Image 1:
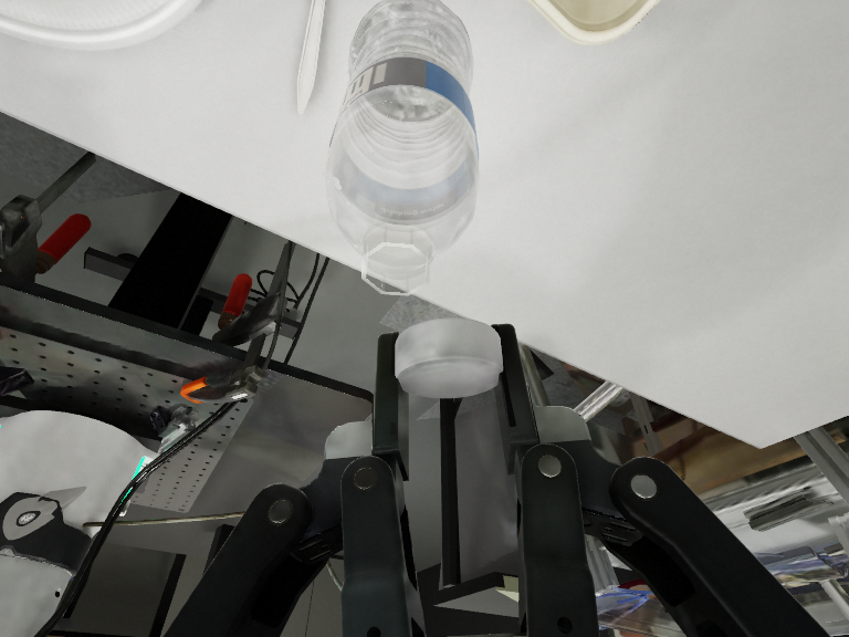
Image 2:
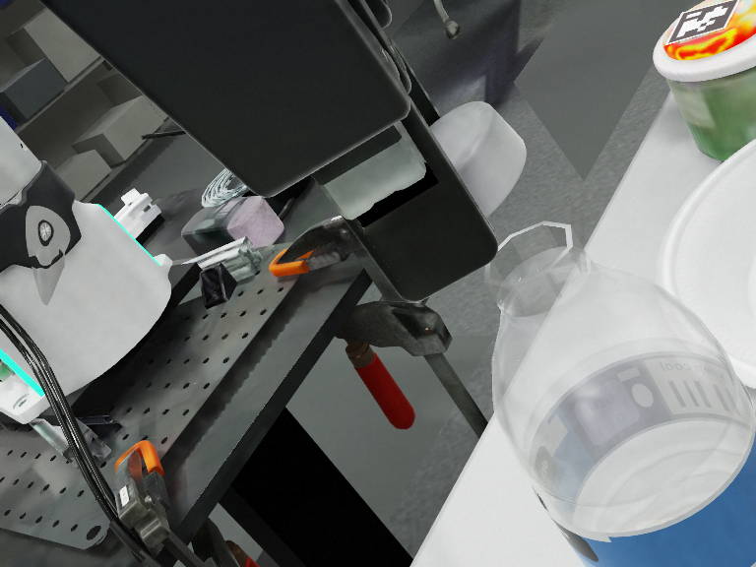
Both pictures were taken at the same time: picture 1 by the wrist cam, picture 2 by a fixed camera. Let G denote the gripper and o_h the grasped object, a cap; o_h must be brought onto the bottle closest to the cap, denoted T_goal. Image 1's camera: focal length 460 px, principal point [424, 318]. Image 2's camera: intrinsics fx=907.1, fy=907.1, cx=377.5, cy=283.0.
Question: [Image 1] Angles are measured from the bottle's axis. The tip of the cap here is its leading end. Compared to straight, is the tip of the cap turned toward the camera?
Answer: Yes

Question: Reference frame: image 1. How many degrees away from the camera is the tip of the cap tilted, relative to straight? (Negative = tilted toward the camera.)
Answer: -12°

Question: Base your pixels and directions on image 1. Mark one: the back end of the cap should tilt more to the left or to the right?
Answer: left

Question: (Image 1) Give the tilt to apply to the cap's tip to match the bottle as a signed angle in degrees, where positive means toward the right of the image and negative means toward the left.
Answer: +2°

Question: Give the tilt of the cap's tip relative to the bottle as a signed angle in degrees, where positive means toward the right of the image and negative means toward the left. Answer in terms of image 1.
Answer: -2°

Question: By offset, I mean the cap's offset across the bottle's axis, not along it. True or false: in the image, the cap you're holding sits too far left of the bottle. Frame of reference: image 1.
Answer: False
